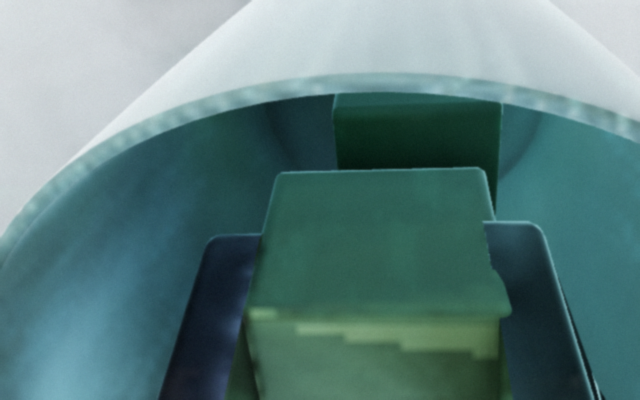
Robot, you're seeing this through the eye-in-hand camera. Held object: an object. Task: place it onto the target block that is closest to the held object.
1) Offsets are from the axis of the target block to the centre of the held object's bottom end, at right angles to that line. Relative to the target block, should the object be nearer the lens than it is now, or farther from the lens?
Farther
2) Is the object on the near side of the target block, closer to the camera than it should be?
Yes
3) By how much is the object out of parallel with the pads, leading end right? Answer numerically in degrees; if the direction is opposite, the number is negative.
0.8
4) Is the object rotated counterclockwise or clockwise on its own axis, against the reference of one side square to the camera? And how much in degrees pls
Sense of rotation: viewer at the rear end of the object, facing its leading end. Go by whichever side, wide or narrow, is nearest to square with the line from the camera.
2.7° counterclockwise
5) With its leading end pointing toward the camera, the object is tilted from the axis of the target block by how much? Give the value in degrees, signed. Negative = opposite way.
0.5
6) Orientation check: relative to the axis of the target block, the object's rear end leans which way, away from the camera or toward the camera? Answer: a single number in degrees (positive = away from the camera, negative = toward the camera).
0.5
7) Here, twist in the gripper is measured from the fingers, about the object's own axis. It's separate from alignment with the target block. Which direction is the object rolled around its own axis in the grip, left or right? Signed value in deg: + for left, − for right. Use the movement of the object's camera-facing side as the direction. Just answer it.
-0.1
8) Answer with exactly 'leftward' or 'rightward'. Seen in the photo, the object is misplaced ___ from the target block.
leftward
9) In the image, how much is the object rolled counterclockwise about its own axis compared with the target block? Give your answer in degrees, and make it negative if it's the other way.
-0.4
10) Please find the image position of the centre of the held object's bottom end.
(382, 247)
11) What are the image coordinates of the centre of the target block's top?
(417, 179)
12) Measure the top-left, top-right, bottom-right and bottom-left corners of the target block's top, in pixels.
(330, 109), (504, 103), (495, 242), (342, 243)
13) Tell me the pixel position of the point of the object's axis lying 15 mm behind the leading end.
(380, 330)
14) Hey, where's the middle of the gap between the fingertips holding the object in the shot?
(378, 293)
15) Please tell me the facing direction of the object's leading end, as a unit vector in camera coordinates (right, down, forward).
[0.09, -0.57, 0.82]
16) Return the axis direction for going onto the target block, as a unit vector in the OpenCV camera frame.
[0.10, -0.56, 0.82]
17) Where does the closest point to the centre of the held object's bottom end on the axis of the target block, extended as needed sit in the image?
(419, 264)
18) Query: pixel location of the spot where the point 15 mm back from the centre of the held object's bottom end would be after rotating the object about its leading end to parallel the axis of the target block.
(378, 329)
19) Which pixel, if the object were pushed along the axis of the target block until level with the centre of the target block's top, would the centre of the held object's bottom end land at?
(385, 164)
